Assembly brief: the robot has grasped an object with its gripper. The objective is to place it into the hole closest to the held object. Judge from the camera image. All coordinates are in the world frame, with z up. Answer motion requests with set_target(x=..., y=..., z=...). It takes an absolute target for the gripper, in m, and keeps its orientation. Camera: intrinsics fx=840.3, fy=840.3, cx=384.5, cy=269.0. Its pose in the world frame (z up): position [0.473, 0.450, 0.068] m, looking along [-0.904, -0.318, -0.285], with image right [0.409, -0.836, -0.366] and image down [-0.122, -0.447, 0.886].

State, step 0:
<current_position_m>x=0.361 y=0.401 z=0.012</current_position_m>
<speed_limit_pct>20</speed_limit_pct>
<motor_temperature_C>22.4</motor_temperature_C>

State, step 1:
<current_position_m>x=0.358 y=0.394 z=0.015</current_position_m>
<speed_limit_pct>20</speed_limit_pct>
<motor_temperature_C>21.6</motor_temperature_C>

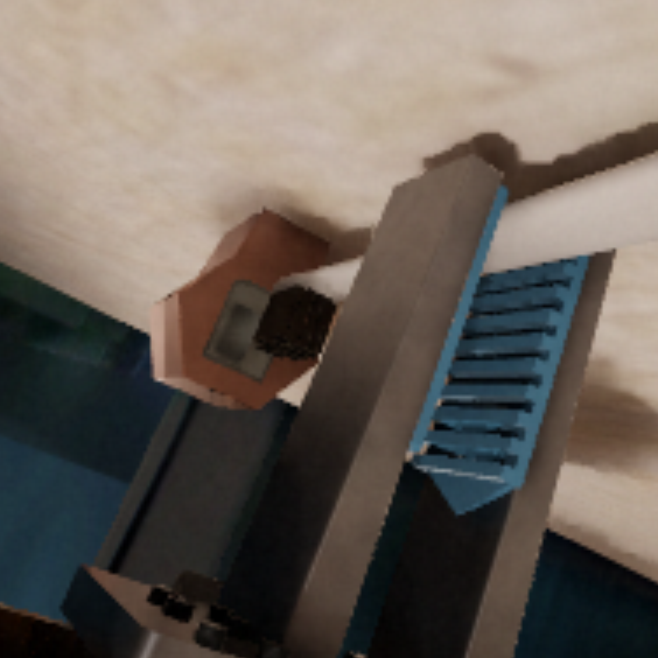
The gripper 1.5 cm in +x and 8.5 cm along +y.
set_target(x=0.373, y=0.479, z=0.015)

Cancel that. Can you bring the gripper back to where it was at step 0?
set_target(x=0.361, y=0.401, z=0.012)

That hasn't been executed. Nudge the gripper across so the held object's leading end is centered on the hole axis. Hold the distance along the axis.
set_target(x=0.358, y=0.395, z=0.016)
